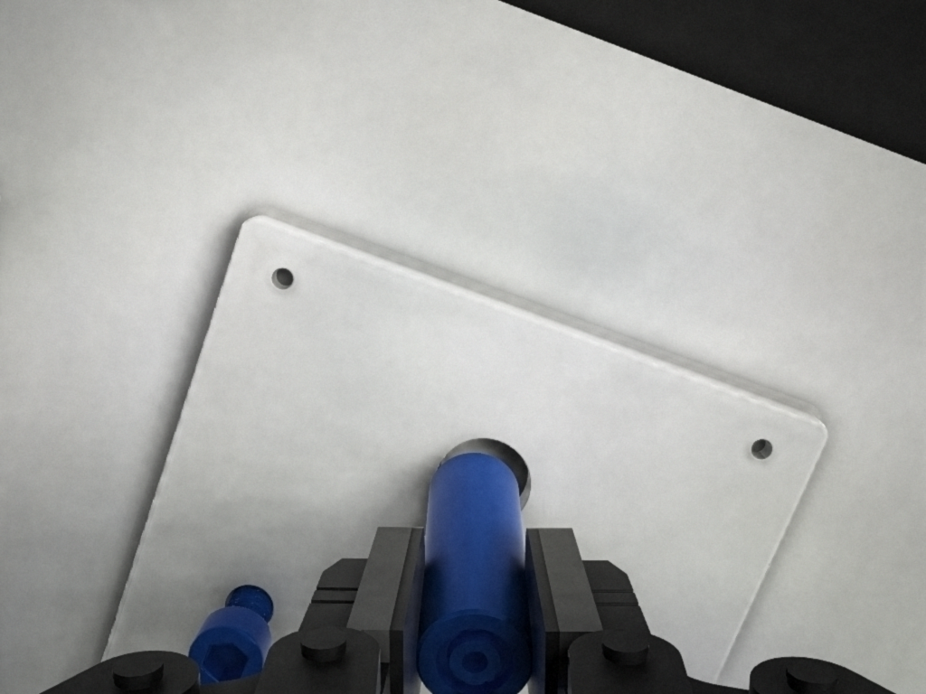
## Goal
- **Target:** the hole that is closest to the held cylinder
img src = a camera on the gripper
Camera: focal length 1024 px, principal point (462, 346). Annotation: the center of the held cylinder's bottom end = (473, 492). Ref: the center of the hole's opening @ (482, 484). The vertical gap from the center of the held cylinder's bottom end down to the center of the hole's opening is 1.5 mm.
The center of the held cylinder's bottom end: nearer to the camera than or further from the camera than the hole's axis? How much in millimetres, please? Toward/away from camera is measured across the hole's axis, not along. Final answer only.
further, 0.9 mm
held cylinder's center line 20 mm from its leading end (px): (474, 549)
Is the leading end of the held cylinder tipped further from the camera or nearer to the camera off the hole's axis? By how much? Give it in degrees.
nearer, 8 degrees
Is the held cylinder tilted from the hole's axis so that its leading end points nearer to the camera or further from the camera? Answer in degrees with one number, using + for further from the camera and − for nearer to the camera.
-8
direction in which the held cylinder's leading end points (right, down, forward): [0.01, -0.33, 0.94]
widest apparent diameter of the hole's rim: 95 px
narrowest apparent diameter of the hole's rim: 89 px
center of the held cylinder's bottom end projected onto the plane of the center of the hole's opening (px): (473, 489)
